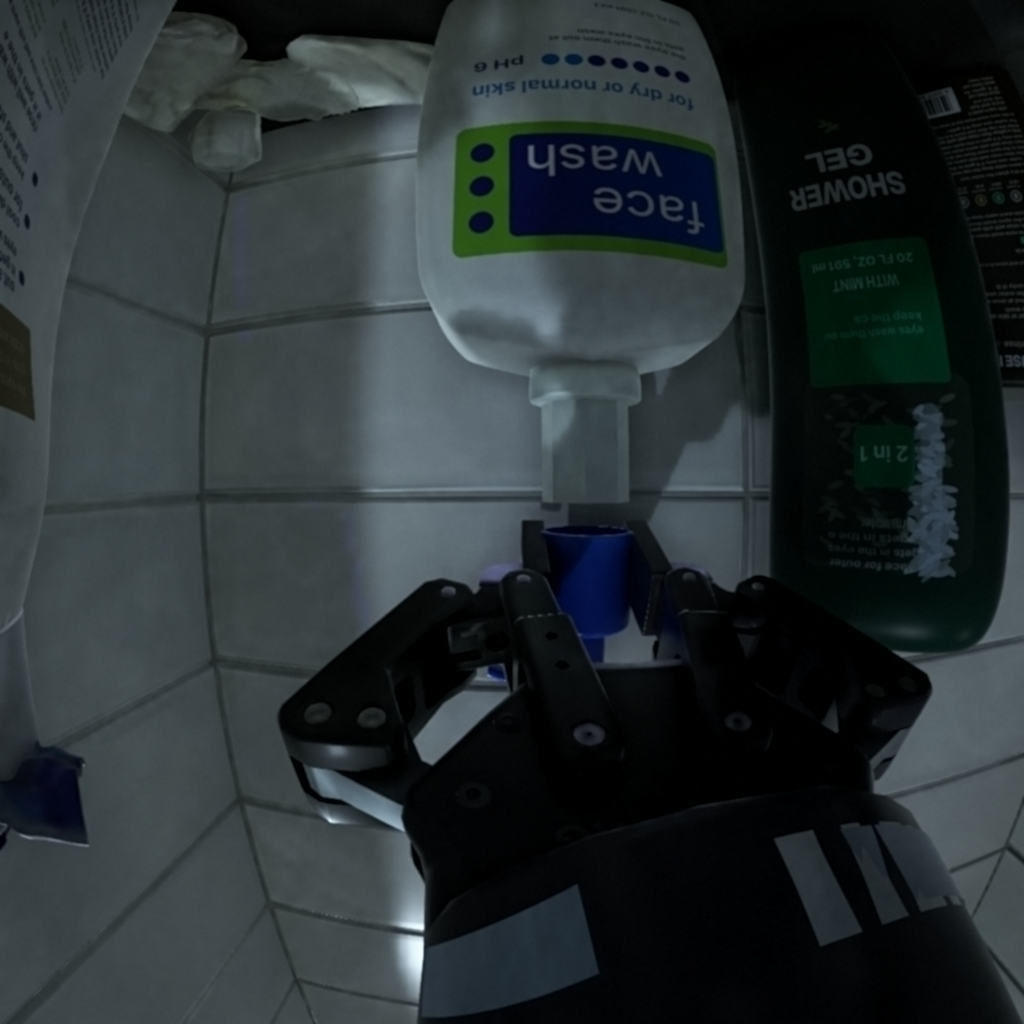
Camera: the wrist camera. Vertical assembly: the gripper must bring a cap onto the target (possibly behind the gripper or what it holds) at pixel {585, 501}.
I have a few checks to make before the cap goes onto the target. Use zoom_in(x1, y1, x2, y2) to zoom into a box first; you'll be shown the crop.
zoom_in(490, 420, 720, 650)
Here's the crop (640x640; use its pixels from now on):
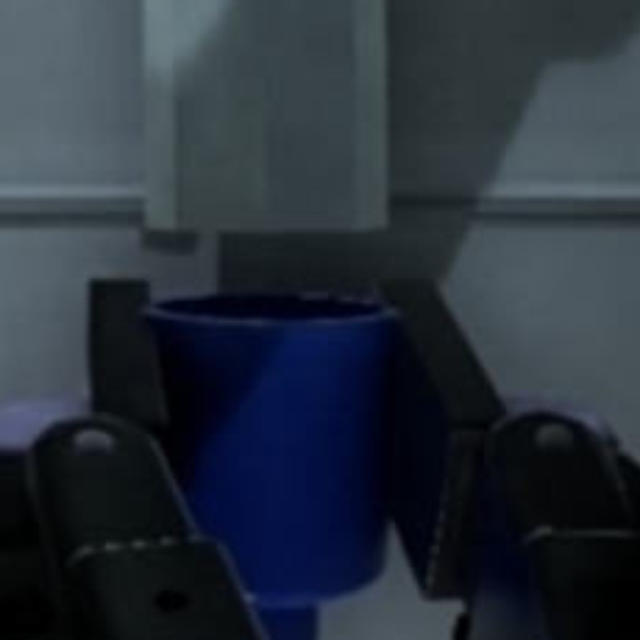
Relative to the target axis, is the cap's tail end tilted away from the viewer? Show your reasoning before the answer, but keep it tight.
Leading end at (269, 306)
30 mm back along its center line: (262, 562)
If it were straight, that would be at (265, 564)
The difference has a component of 1.8 px away from the viewer
At about 2.18 px/mm, that's 1.8 / 2.18 = 0.8 mm
Its tail end leans asin(0.8 / 30) = 2° that way, so its leading end points toward the viewer
=> Yes
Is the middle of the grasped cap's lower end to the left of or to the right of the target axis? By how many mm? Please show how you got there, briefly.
Leading end at (269, 306), target at (266, 227)
Gap along the axis ≈ 9.4 mm
Pushed straight on, it lands at (269, 224)
Its miss has a component of 2.8 px to the right
Scale that way ≈ 9.2 px/mm
Offset = 2.8 / 9.2 = 0.3 mm
=> Right, 0.3 mm
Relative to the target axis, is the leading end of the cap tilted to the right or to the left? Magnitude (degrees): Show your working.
Leading end at (269, 306)
30 mm back along its center line: (262, 562)
If it were straight, that would be at (265, 564)
The difference has a component of 3.3 px to the left
At about 8.58 px/mm, that's 3.3 / 8.58 = 0.4 mm
Its tail end leans asin(0.4 / 30) = 1° that way, so its leading end points to the right
=> Right, 1°
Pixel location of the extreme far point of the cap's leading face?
(268, 292)
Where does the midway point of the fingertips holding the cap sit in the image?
(254, 355)
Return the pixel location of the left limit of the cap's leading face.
(134, 304)
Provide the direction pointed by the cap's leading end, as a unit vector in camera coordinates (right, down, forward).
[0.00, -1.00, -0.08]
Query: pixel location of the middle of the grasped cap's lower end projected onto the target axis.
(266, 317)
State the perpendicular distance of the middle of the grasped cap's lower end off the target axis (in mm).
13.4 mm
